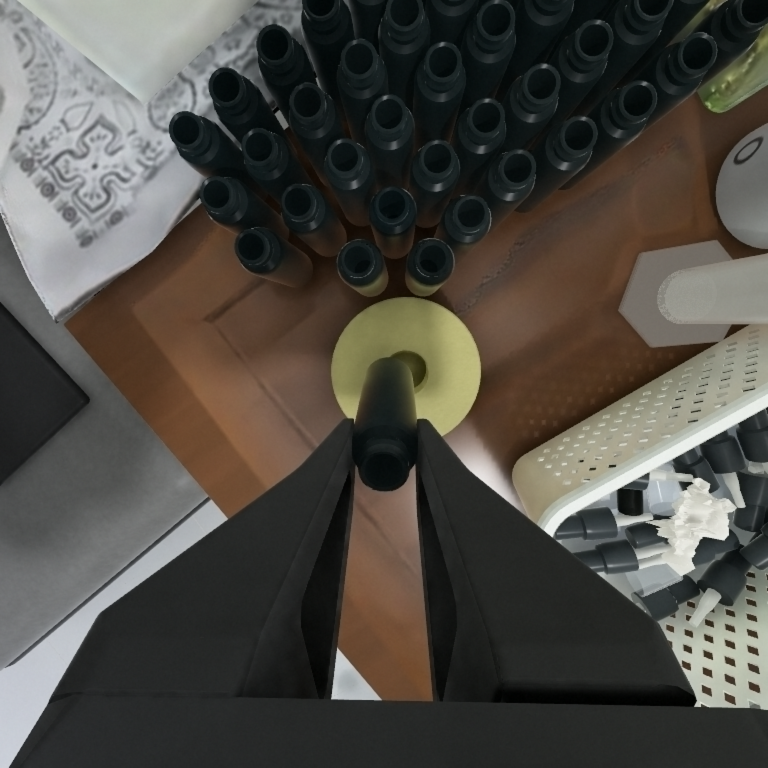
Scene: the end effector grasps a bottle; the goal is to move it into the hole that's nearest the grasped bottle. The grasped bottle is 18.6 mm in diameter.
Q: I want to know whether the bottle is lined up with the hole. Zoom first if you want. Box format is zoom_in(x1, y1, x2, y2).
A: zoom_in(310, 310, 490, 490)
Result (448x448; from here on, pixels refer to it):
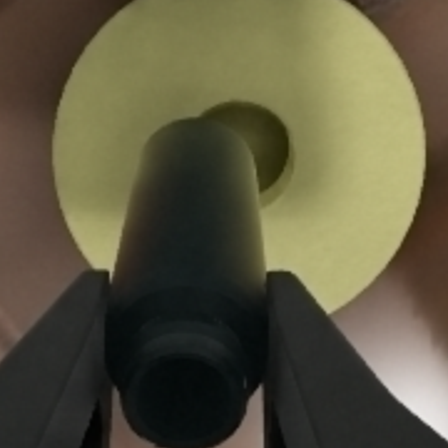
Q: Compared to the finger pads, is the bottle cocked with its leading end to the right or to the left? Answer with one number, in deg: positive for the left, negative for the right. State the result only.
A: -1
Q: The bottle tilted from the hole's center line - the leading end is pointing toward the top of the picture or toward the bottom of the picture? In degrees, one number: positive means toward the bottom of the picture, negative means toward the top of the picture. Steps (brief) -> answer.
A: Leading end at (195, 172)
50 mm back along its center line: (187, 332)
If it were straight, that would be at (181, 237)
The difference has a component of 97.8 px toward the bottom of the picture
At about 8.93 px/mm, that's 97.8 / 8.93 = 11.0 mm
Its tail end leans asin(11.0 / 50) = 13° that way, so its leading end points toward the top of the picture
So: -13
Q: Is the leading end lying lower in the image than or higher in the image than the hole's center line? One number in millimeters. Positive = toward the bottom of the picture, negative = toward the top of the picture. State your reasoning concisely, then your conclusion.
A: Leading end at (195, 172), hole at (237, 158)
Gap along the axis ≈ 28.6 mm
Pushed straight in, it lands at (200, 151)
Its miss has a component of 6.4 px toward the top of the picture
Scale that way ≈ 5.39 px/mm
Offset = 6.4 / 5.39 = 1.2 mm
So: -1.2
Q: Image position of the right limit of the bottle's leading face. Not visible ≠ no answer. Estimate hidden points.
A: (255, 173)
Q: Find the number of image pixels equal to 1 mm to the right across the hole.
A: 5.4
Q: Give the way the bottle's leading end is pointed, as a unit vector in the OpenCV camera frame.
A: [0.03, -0.36, 0.93]
